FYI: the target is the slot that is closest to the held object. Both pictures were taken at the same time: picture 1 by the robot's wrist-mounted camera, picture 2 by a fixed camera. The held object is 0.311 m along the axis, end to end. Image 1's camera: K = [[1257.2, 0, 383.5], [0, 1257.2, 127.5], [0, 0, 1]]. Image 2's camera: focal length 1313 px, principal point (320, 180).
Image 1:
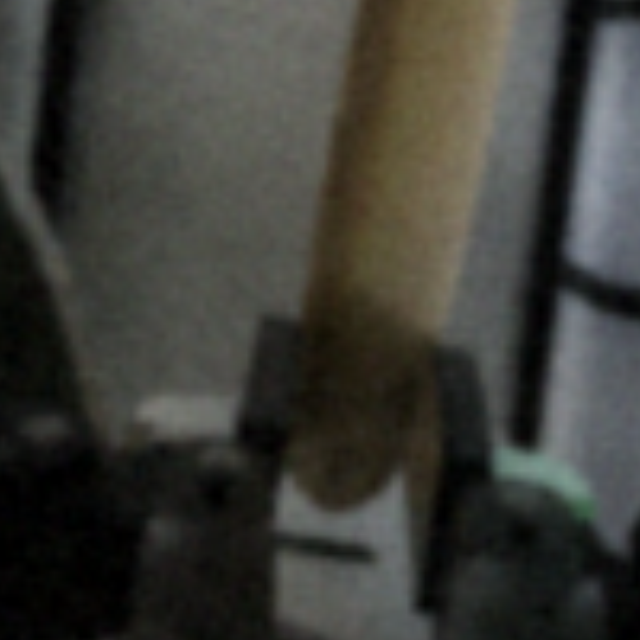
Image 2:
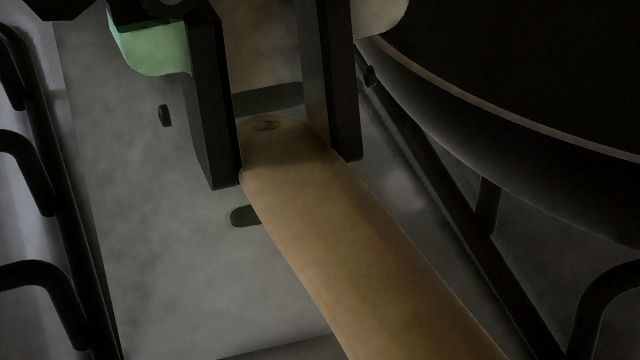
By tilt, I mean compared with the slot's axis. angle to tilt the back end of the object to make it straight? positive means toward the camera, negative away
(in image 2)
-20°

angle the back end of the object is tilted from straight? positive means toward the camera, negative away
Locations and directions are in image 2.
+20°

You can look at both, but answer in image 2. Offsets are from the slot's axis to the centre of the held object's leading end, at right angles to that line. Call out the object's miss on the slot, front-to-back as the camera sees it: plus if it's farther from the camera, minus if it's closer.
+1.2 mm

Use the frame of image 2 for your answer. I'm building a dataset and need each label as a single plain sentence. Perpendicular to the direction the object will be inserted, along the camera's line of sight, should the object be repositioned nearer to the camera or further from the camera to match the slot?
It should be repositioned nearer to the camera.

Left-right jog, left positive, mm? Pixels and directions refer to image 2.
-2.9 mm
